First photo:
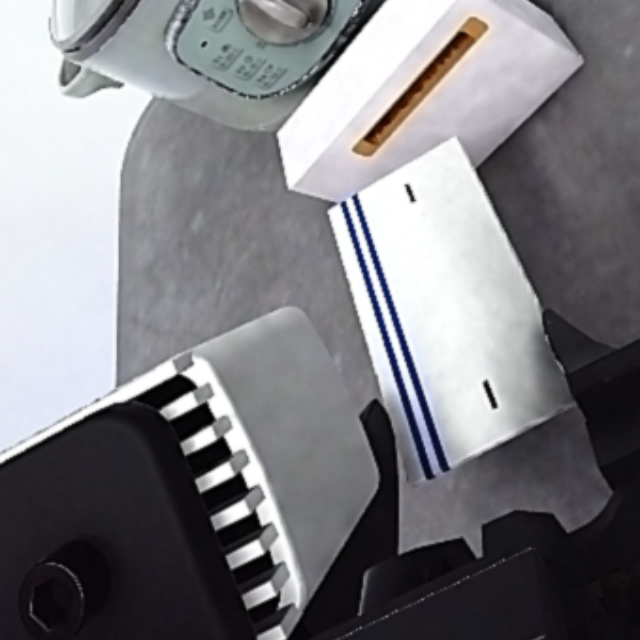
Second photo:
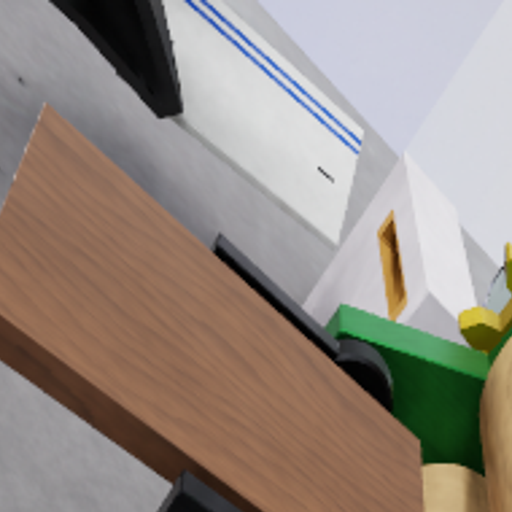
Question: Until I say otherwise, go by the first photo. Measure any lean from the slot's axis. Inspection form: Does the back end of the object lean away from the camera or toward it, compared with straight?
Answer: The back end leans 6° away from the camera.
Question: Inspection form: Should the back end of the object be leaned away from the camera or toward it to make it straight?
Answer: The back end should be leaned 6° toward the camera.
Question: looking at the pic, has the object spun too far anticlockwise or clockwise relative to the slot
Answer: clockwise
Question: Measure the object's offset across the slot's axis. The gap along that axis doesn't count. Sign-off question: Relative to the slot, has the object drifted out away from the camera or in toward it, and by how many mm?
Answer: Out away from the camera, 12.8 mm
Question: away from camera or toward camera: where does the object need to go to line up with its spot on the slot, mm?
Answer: toward camera, 12.8 mm
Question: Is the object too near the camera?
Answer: No
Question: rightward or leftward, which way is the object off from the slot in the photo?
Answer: leftward
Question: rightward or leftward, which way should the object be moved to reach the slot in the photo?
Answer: rightward
